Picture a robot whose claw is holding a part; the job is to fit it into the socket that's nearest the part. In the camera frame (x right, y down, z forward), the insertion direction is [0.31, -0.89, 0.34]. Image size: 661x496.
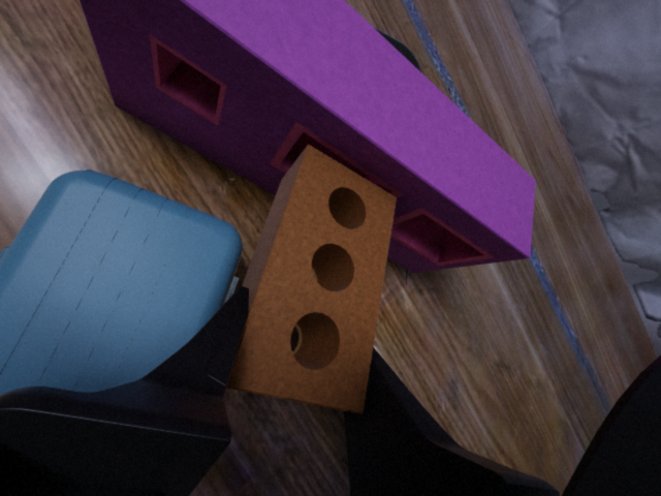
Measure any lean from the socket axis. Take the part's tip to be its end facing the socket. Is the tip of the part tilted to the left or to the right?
The tip is tilted to the left.

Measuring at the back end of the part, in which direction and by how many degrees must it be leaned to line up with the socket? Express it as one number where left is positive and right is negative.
+5°

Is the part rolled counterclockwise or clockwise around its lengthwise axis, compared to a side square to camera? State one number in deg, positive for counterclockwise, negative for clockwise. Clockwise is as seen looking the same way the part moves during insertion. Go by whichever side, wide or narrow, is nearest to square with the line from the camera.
-23
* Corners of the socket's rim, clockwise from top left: (303, 131), (392, 192), (354, 212), (278, 166)

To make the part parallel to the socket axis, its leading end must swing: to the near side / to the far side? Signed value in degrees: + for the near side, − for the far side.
4

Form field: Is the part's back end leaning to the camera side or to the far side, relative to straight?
The back end leans 4° to the camera side.
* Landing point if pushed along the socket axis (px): (340, 181)
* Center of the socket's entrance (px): (333, 178)
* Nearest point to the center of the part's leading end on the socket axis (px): (330, 185)
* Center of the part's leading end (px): (337, 188)
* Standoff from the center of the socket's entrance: 4.6 mm
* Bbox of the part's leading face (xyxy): [281, 143, 397, 219]

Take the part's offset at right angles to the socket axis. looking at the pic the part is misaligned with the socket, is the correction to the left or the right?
to the left

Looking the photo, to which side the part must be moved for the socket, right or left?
Left
